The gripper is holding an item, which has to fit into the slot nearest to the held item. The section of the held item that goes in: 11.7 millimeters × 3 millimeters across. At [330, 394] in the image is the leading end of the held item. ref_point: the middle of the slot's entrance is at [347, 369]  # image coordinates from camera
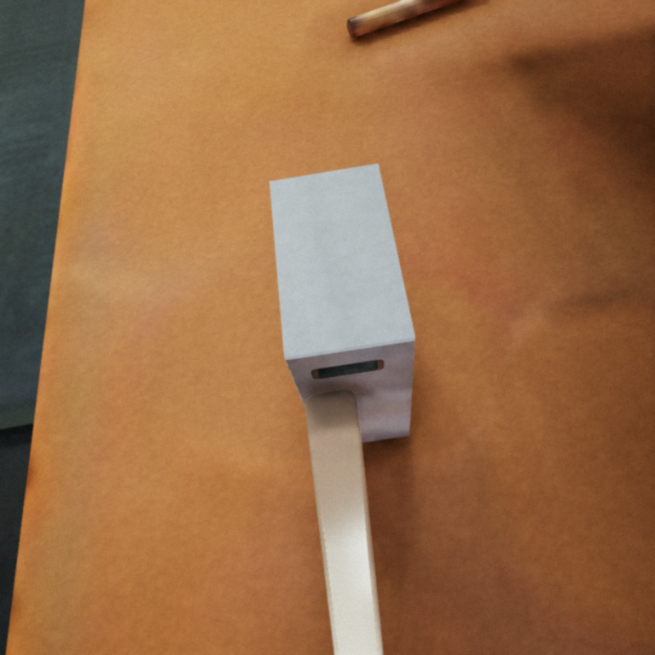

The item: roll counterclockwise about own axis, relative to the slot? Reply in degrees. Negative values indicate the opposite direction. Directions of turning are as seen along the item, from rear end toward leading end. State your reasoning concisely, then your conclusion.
Across its leading end, its midline runs from [306, 398] to [353, 390]
Matched to the slot, that would run from [306, 398] to [353, 390]
So it's rolled about 0°
Answer: 0
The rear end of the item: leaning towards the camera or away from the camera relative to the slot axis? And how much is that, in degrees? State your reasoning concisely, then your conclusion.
If it were straight, the item would be seen about 68° from end-on
It's seen about 47° from end-on
Its rear end leans 68 - 47 = 21° towards the camera, so its leading end points away from the camera
Answer: Towards, 21 degrees
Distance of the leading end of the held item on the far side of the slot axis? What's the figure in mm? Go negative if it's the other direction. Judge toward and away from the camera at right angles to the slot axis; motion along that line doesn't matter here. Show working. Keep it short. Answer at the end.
Leading end at [330, 394], slot at [347, 369]
Gap along the axis ≈ 2.0 mm
Pushed straight in, it lands at [329, 386]
Its miss has a component of 14.2 px away from the camera
Scale that way ≈ 1.8 px/mm
Offset = 14.2 / 1.8 = 7.9 mm
Answer: 7.9
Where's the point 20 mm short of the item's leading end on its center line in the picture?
[338, 467]
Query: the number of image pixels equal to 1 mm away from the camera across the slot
1.9
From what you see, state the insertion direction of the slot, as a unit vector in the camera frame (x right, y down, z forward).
[-0.11, -0.87, 0.48]
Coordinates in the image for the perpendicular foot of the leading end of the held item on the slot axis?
[348, 378]
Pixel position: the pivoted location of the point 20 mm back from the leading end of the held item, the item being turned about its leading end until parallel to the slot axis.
[341, 483]
